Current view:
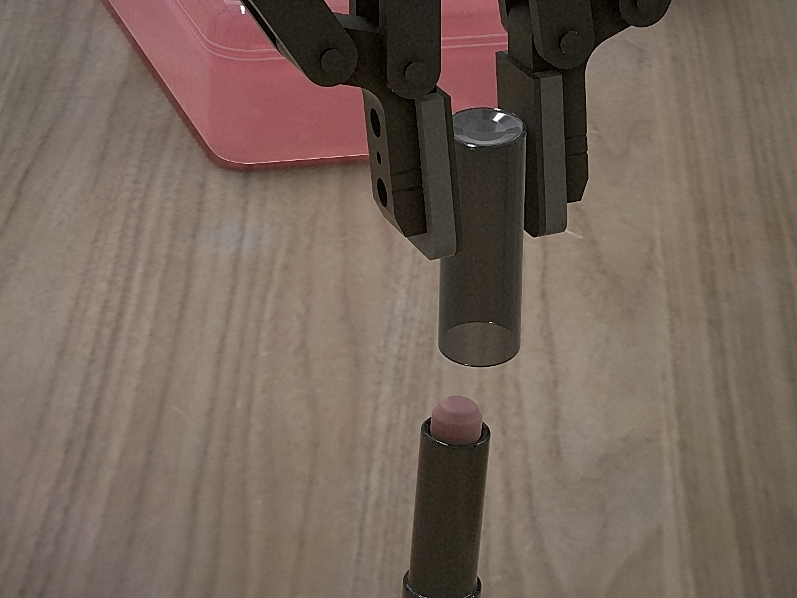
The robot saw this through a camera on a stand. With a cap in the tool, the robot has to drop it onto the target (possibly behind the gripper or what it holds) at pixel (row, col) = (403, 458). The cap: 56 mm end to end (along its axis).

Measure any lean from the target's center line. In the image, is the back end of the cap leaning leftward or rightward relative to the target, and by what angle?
Leftward, 3°
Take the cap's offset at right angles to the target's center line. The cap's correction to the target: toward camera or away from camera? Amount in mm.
Toward camera, 4 mm.
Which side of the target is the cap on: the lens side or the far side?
the far side
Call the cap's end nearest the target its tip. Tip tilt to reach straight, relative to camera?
6° toward the camera.
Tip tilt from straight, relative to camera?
6° away from the camera.
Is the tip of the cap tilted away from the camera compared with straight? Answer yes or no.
yes
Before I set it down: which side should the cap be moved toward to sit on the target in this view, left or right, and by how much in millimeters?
Left, 4 millimeters
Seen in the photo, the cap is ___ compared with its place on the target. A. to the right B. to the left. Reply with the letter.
A
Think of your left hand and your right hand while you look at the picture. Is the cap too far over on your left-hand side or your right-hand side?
It's too far over on the right-hand side.
